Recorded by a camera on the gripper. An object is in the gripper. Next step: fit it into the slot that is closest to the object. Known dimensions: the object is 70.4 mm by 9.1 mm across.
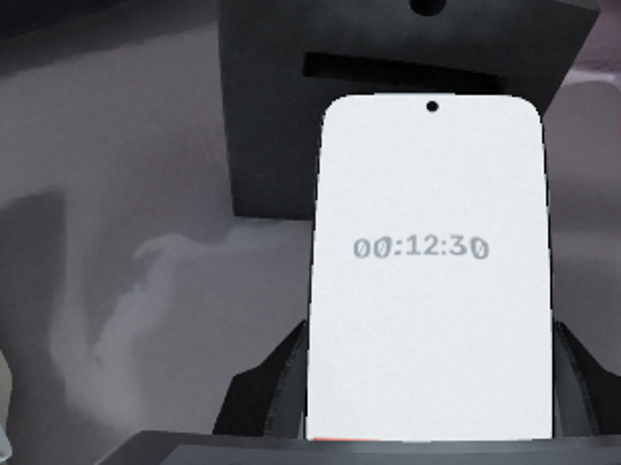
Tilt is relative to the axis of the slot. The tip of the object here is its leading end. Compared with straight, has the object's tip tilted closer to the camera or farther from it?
Closer to the camera.
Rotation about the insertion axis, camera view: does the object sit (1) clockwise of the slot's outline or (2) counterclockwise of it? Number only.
2
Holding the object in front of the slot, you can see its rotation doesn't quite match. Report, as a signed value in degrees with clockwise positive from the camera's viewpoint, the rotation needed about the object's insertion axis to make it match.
+14 degrees
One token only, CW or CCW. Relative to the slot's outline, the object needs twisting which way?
CW
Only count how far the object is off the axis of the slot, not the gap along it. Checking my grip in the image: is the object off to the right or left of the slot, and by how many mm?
Right, 7.6 mm
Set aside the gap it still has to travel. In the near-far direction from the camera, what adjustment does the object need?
Move it farther from the camera.
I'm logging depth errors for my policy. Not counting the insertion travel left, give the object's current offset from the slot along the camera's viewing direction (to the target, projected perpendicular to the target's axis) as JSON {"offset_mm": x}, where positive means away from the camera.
{"offset_mm": -3.4}
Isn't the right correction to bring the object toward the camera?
No
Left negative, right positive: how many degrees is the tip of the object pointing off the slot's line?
4°
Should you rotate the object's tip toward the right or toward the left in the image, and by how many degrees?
Toward the left, 4°
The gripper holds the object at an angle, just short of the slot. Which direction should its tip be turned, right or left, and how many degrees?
Left, 4 degrees
